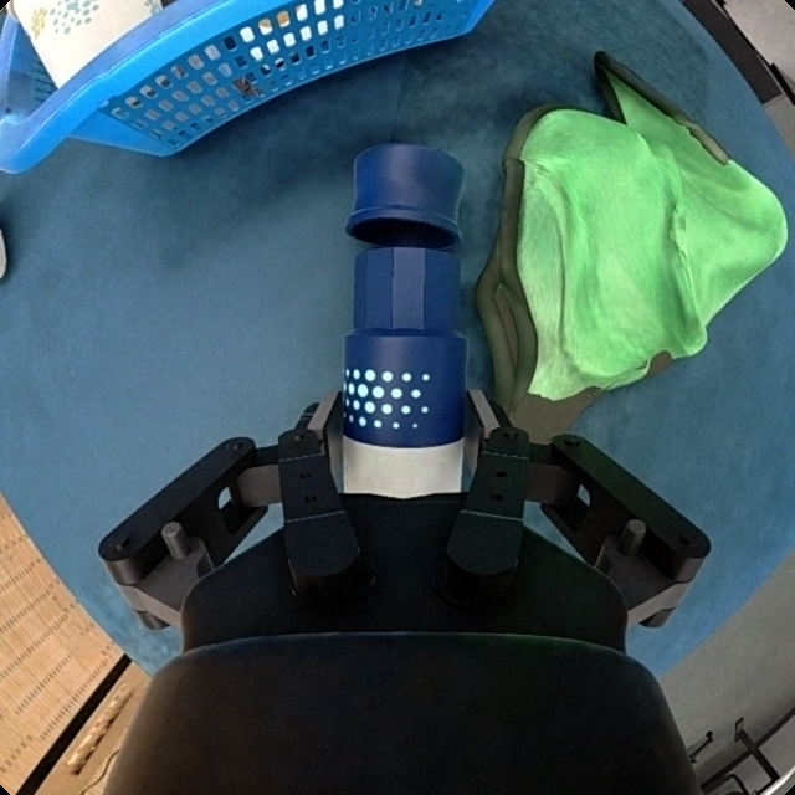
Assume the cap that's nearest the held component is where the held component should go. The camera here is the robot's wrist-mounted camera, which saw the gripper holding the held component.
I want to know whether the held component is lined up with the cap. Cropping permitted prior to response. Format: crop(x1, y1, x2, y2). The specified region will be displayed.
crop(190, 70, 590, 470)
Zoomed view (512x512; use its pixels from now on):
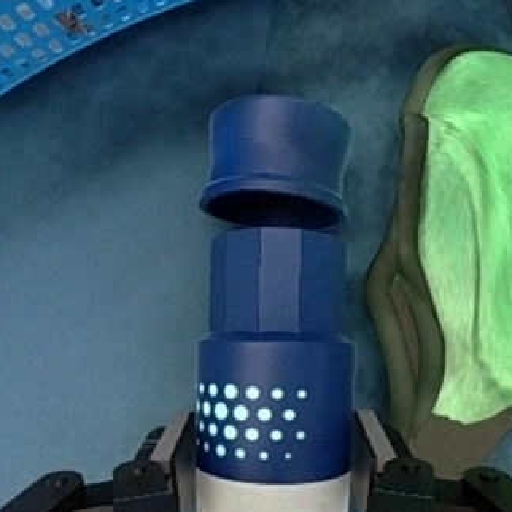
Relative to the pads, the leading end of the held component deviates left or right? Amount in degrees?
Right, 2 degrees
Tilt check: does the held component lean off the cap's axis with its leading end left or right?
Left
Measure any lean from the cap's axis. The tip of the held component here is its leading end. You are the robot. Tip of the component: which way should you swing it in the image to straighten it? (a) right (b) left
a
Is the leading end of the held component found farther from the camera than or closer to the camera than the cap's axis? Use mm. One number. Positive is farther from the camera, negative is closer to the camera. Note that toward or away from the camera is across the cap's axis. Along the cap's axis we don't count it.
-5.3
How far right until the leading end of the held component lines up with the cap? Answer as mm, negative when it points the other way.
-2.7
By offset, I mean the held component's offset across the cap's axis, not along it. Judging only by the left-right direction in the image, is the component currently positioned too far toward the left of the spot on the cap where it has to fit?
No
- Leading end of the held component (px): (278, 242)
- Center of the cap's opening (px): (272, 213)
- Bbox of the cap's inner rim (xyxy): [205, 192, 339, 230]
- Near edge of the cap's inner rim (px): (273, 193)
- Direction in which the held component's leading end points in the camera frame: [0.02, -0.99, -0.15]
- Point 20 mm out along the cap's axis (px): (266, 273)
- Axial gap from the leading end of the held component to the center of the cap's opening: 10.8 mm
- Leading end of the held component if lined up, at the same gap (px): (269, 245)
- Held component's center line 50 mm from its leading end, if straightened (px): (262, 402)
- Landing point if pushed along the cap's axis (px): (281, 210)
